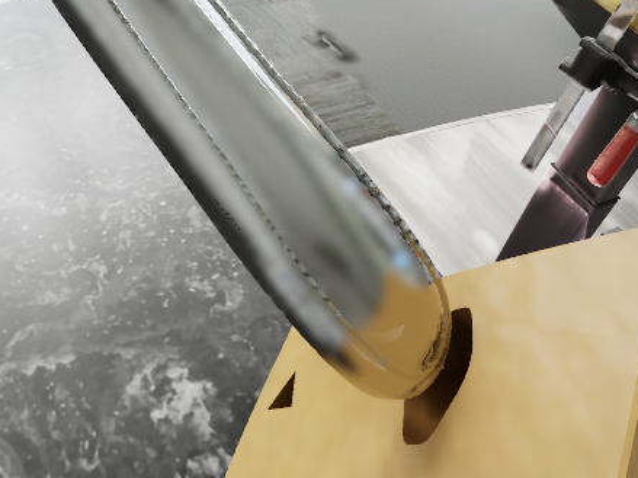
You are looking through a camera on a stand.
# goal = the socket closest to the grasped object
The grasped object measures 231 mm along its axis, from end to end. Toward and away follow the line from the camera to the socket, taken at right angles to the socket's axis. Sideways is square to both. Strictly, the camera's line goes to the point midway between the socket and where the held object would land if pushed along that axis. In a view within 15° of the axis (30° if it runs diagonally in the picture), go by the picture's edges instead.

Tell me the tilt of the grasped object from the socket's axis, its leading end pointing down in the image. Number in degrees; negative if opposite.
+9
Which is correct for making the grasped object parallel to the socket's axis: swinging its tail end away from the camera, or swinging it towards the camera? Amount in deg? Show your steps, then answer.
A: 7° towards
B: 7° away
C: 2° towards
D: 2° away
If it were straight, the grasped object would be seen about 56° from end-on
It's seen about 54° from end-on
Its tail end leans 56 - 54 = 2° towards the camera, so its leading end points away from the camera
Answer: D
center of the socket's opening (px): (437, 372)
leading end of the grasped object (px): (434, 368)
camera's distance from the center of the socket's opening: 8.2 cm
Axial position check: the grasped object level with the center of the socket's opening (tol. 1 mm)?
yes
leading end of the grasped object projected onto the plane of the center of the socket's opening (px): (437, 371)
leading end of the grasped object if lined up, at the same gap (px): (434, 369)
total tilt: 9°
